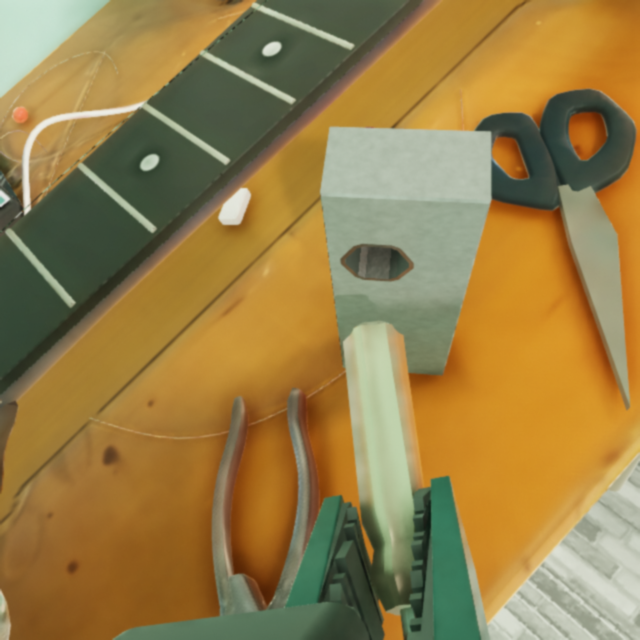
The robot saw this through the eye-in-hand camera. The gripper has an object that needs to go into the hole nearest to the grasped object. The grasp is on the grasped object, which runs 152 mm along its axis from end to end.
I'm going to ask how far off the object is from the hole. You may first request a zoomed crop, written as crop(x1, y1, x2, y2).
crop(250, 170, 620, 540)
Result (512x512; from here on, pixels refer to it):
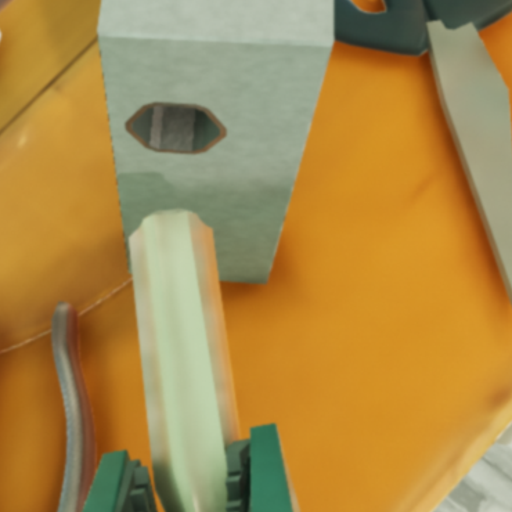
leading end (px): (169, 223)
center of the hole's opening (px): (175, 129)
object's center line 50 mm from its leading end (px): (204, 482)
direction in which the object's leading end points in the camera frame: [-0.06, -0.79, 0.61]
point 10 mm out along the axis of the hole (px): (171, 173)
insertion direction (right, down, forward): [0.12, -0.90, 0.43]
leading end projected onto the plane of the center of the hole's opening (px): (177, 133)

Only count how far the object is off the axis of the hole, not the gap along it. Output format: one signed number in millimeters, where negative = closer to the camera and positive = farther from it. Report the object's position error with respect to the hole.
2

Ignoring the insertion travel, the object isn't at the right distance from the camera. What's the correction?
Bring it closer to the camera.

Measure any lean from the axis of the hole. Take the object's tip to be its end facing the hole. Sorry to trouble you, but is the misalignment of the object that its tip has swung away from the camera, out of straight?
Yes

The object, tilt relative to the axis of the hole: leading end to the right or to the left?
left
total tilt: 15.6 deg
